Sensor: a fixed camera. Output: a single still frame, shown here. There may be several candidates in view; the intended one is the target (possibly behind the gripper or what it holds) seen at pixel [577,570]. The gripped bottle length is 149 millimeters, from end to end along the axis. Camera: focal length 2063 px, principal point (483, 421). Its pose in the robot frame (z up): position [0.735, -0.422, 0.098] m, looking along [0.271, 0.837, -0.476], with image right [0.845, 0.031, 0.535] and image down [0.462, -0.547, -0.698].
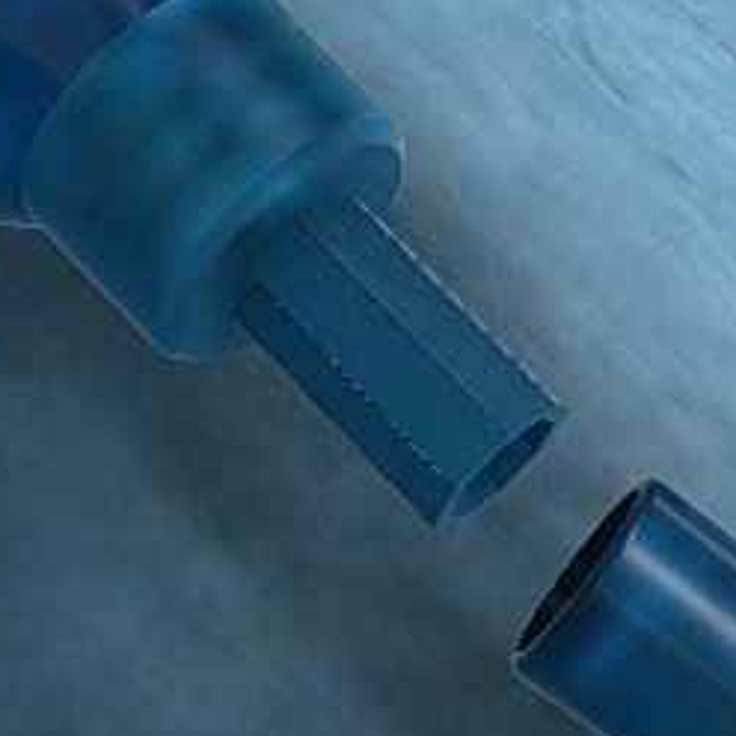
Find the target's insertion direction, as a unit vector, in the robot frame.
[0.96, -0.28, 0.00]

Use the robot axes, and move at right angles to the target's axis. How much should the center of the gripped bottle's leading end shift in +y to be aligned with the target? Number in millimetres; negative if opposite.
-0.1

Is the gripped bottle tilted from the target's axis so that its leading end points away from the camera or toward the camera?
toward

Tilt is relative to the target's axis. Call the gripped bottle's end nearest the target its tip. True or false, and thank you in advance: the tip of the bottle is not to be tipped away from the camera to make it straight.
False

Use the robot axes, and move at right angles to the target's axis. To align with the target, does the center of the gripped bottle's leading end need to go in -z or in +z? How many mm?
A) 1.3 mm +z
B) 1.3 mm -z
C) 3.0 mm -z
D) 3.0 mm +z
C

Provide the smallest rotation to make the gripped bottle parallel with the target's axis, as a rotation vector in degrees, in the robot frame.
[0, -1, 17]

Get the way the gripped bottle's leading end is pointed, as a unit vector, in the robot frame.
[0.83, -0.55, -0.01]

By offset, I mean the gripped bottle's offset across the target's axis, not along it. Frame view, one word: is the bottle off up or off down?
up

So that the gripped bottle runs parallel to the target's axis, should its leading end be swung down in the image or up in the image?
up
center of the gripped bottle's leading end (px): (502, 468)
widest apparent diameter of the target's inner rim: 202 px
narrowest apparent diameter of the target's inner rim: 22 px
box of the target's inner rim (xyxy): [517, 489, 638, 651]
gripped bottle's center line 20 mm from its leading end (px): (321, 283)
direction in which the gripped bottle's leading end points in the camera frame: [0.68, 0.70, -0.23]
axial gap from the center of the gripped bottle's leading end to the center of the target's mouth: 9.1 mm
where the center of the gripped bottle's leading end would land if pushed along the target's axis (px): (601, 542)
